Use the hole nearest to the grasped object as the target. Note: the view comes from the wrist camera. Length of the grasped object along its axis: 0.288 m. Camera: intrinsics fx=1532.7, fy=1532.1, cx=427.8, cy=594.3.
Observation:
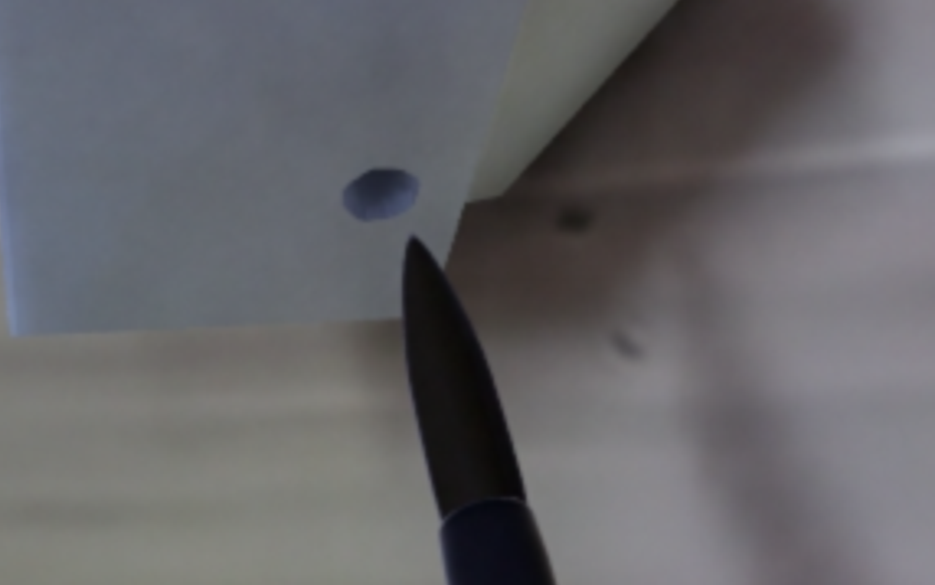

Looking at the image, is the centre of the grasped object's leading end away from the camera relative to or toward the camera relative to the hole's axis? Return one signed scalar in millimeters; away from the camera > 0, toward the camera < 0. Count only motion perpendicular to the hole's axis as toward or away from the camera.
0.5

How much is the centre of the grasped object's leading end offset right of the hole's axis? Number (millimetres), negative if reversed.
2.2

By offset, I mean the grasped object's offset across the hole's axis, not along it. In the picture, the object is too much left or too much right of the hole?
Too much right

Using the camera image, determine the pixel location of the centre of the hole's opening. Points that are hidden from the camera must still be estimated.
(380, 194)

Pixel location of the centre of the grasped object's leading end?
(411, 235)

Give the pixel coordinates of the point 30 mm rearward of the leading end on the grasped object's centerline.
(473, 475)

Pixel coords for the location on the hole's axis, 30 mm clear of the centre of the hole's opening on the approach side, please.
(435, 431)

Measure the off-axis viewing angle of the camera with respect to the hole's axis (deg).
51 deg

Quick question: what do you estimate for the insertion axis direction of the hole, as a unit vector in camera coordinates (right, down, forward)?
[-0.19, -0.89, 0.41]

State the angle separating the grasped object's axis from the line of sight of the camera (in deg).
52 deg

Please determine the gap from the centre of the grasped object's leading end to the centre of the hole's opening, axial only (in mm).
5.7 mm

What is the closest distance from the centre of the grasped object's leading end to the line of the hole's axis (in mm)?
2.3 mm
